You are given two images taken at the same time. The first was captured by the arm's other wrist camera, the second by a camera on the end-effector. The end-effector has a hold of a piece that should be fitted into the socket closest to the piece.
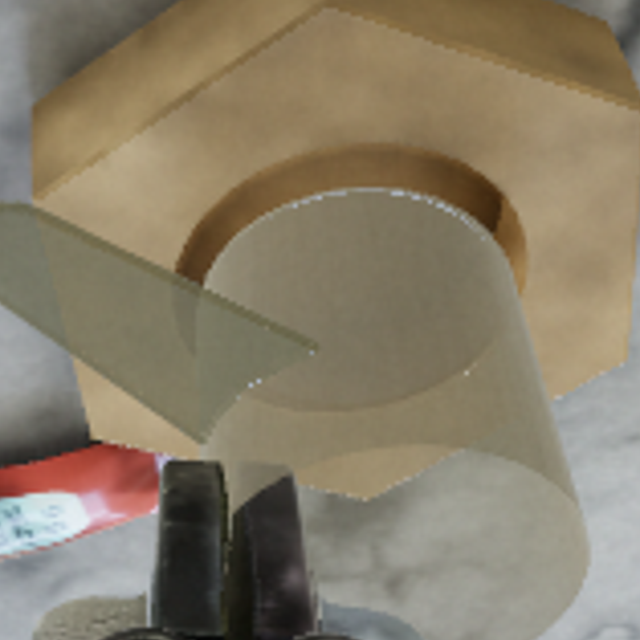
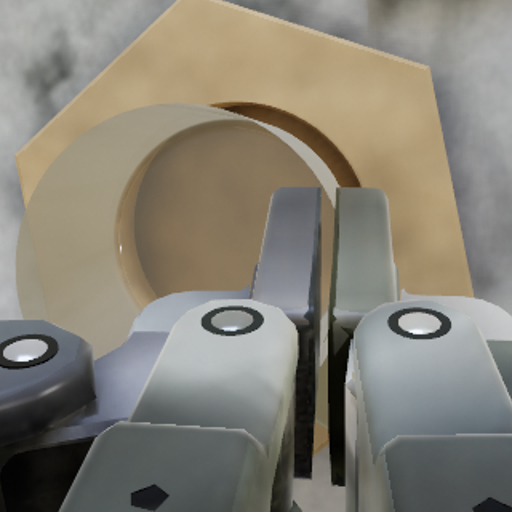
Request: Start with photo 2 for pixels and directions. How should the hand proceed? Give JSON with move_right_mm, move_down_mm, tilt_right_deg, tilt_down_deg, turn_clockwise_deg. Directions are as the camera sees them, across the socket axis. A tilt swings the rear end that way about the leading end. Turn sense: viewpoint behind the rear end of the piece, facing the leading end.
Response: {"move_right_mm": 0.0, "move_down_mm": 0.0, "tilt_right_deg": -3, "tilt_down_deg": 1, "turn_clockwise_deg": 0}

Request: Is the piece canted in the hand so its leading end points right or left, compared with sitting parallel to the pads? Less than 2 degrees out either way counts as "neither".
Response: Right
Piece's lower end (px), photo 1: (354, 303)
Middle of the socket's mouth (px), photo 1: (350, 287)
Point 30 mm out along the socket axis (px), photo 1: (385, 444)
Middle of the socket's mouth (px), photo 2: (236, 235)
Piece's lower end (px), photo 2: (232, 237)
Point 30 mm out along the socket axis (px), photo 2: (198, 255)
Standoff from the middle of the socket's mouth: 3.4 mm
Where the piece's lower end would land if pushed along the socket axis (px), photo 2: (236, 235)
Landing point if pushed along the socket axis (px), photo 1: (350, 287)
